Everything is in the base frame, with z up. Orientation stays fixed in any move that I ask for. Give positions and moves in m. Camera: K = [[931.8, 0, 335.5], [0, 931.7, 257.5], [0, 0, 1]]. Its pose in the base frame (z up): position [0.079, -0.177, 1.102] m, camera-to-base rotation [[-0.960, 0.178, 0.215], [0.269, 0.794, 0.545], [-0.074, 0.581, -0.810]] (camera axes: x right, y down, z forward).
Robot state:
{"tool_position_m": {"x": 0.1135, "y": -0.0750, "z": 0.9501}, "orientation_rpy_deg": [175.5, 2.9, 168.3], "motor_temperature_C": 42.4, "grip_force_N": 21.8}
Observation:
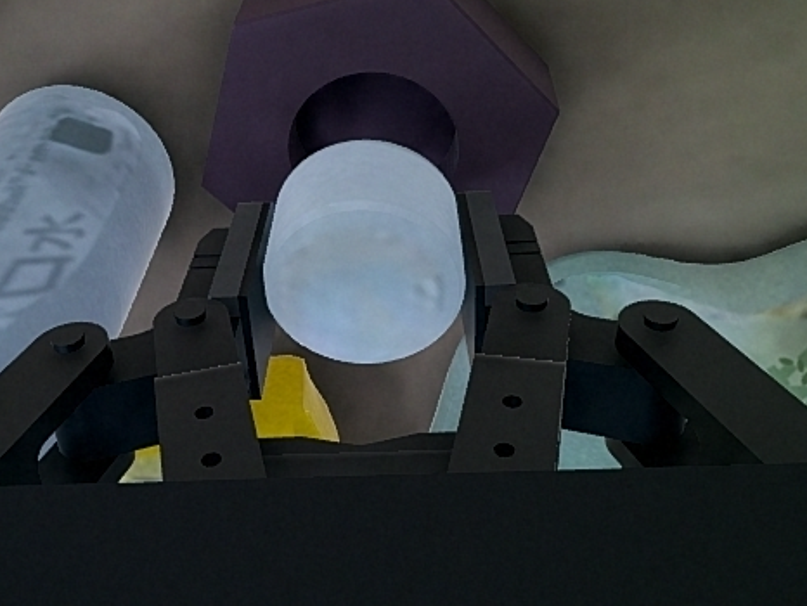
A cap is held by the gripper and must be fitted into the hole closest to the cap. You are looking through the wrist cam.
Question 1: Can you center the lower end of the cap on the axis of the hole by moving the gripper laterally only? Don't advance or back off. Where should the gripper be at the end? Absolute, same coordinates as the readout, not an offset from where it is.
{"x": 0.1129, "y": -0.0766, "z": 0.9501}

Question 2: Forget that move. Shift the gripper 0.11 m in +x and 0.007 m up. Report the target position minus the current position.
{"x": 0.1100, "y": 0.0000, "z": 0.0070}
